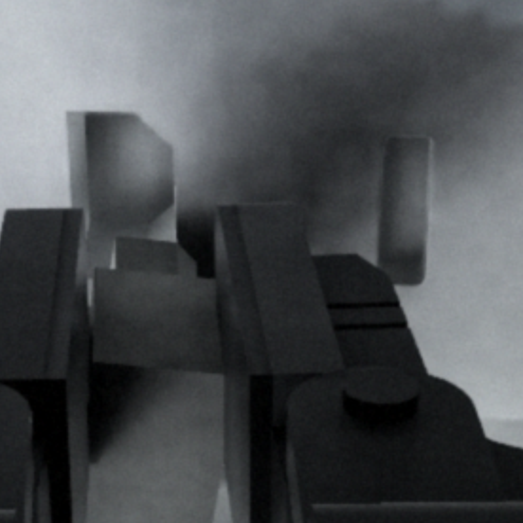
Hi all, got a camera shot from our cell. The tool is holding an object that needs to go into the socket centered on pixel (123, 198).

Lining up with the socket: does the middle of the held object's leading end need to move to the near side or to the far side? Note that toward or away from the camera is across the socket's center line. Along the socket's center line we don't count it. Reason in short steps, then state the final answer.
Leading end at [146, 312], socket at [123, 198]
Gap along the axis ≈ 3.1 mm
Pushed straight in, it lands at [149, 295]
Its miss has a component of 90.4 px to the far side
Scale that way ≈ 8.57 px/mm
Offset = 90.4 / 8.57 = 10.5 mm
Answer: near side

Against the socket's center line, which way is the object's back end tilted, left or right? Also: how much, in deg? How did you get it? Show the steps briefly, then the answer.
Leading end at [146, 312]
20 mm back along its center line: [149, 429]
If it were straight, that would be at [125, 434]
The difference has a component of 23.2 px right
At about 11.13 px/mm, that's 23.2 / 11.13 = 2.1 mm
Its back end leans asin(2.1 / 20) = 6° that way, so its leading end points left
Answer: 6 degrees right

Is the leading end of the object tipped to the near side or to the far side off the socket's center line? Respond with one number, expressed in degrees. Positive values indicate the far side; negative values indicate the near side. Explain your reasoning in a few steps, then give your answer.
Leading end at [146, 312]
20 mm back along its center line: [149, 429]
If it were straight, that would be at [125, 434]
The difference has a component of 8.1 px to the near side
At about 8.84 px/mm, that's 8.1 / 8.84 = 0.9 mm
Its back end leans asin(0.9 / 20) = 3° that way, so its leading end points to the far side
Answer: 3
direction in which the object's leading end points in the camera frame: [0.02, -0.51, 0.86]
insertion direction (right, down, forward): [0.13, -0.53, 0.84]
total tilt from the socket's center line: 7 degrees
